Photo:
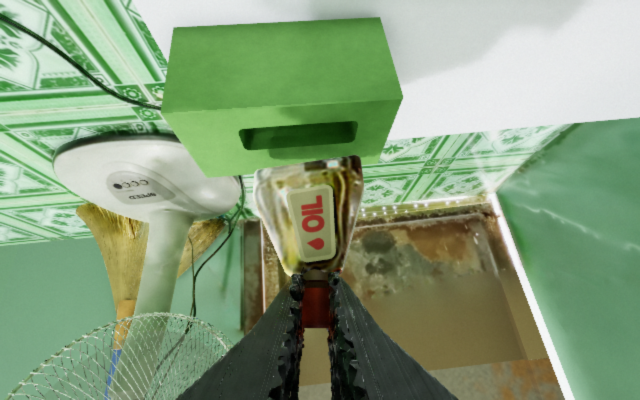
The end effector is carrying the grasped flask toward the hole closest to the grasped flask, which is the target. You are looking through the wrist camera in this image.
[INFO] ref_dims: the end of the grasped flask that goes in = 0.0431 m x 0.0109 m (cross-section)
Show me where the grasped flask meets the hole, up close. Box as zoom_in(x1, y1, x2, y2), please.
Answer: zoom_in(130, 30, 500, 400)
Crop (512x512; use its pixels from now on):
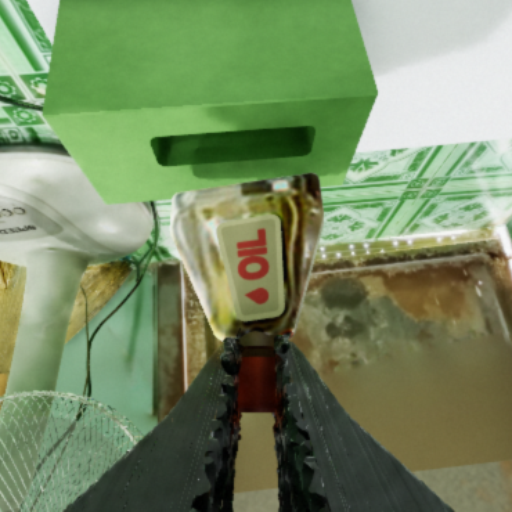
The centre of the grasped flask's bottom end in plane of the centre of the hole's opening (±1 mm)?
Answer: no
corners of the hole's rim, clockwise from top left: (147, 137), (317, 125), (310, 155), (159, 167)
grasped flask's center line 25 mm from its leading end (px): (252, 269)
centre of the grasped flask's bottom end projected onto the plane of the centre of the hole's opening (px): (242, 157)
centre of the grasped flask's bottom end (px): (246, 189)
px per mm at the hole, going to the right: 3.4
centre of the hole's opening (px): (234, 147)
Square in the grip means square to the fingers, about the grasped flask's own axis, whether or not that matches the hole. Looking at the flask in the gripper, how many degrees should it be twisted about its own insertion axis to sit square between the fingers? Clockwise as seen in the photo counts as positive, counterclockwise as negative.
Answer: 9°
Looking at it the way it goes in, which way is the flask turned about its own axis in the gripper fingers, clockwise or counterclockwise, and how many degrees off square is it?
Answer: 9° counterclockwise
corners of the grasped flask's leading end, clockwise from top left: (170, 190), (317, 168), (317, 187), (182, 207)
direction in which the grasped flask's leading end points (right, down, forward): [-0.09, -0.91, 0.41]
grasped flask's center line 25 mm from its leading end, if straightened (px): (254, 269)
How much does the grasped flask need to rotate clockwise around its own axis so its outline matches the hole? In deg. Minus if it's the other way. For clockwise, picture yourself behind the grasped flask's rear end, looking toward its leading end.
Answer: 9
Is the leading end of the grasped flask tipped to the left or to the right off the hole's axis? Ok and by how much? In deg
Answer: 1° right
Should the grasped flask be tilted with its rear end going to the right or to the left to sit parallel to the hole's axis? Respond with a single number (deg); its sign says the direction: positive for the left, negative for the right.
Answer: -1
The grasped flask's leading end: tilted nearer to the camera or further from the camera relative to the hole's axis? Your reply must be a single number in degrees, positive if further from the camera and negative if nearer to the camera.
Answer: 1
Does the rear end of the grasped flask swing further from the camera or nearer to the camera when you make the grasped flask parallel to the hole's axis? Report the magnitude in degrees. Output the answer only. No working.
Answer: 1° further
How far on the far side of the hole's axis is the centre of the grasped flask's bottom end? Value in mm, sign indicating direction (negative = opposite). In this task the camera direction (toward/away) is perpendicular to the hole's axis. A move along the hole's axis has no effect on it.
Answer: 6
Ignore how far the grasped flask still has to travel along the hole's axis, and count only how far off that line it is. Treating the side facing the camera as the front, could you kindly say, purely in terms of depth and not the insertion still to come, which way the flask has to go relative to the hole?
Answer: Toward the front
